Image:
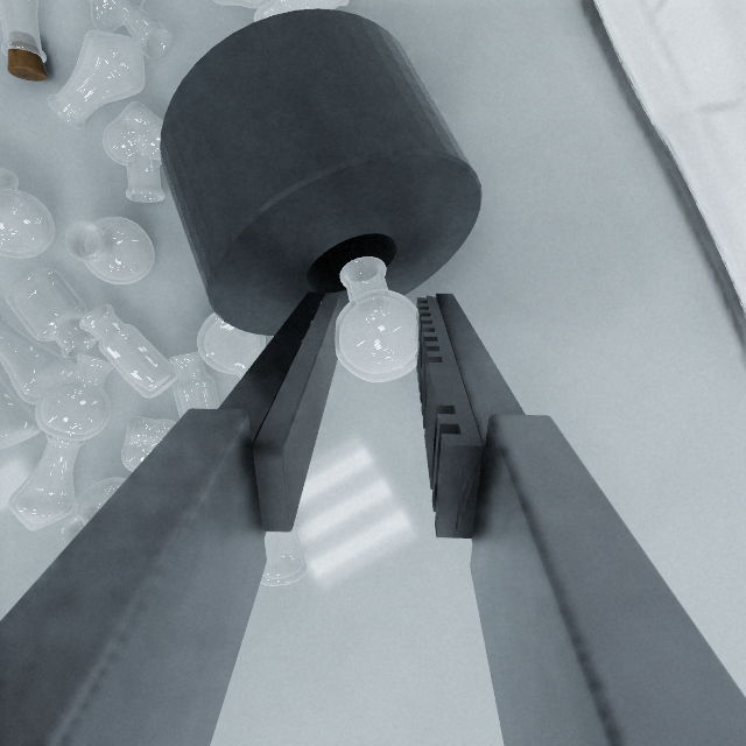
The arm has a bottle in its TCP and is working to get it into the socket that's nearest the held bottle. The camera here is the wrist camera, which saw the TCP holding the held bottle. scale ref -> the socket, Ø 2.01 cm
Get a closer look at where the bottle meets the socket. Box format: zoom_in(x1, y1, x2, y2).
zoom_in(220, 200, 470, 450)
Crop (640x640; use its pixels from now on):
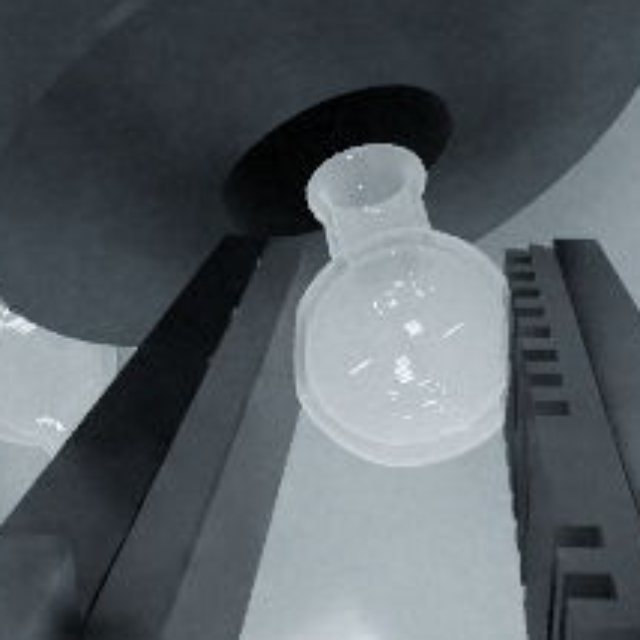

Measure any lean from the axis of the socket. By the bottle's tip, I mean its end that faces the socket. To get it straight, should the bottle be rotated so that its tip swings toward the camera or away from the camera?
Toward the camera

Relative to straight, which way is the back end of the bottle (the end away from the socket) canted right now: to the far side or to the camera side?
Camera side
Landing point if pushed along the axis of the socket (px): (359, 168)
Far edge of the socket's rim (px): (362, 215)
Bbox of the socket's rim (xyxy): [221, 84, 452, 237]
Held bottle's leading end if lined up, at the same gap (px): (343, 176)
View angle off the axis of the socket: 62°
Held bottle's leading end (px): (363, 177)
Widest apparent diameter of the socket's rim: 250 px
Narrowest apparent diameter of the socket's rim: 120 px
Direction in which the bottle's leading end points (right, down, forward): [-0.23, -0.91, 0.35]
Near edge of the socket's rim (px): (310, 106)

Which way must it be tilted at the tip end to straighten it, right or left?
left

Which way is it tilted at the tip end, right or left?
right
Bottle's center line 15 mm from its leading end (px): (405, 338)
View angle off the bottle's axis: 57°

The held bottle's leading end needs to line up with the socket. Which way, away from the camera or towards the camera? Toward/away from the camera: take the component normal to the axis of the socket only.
Towards

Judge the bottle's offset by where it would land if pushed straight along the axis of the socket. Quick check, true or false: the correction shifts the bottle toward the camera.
True

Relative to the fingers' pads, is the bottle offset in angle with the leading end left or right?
Left
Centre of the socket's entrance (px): (339, 166)

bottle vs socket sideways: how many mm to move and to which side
1.4 mm, left
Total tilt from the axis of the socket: 11°
